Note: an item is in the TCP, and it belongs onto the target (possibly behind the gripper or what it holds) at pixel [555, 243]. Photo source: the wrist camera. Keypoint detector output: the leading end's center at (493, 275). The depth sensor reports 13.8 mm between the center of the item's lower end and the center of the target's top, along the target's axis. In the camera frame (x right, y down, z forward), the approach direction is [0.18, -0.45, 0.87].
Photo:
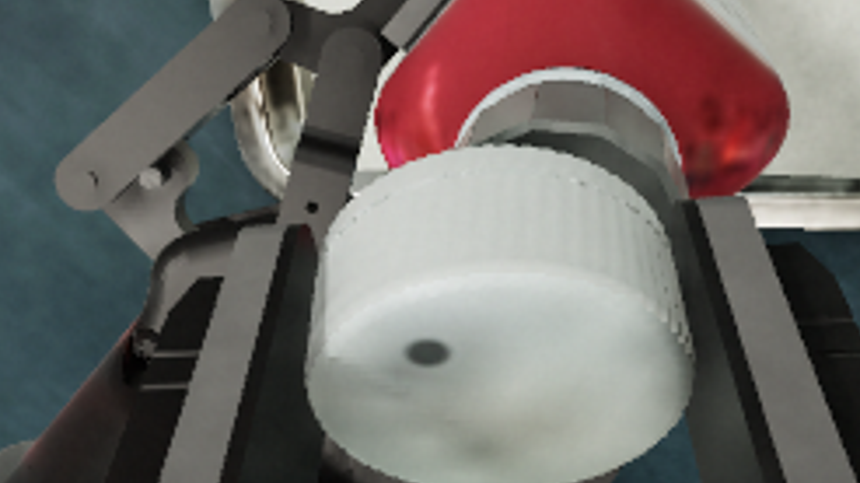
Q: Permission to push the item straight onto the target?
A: No. Swing the item's rear end 11.8 degrees left and 15.9 degrees to the near side, pivoting on its leading end. Shift the item 7 mm right and 2 mm to the far side. Then slide it straight on.
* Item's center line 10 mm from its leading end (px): (496, 343)
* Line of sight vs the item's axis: 48.4 degrees
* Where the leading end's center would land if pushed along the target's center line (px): (507, 221)
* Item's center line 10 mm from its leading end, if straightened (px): (481, 322)
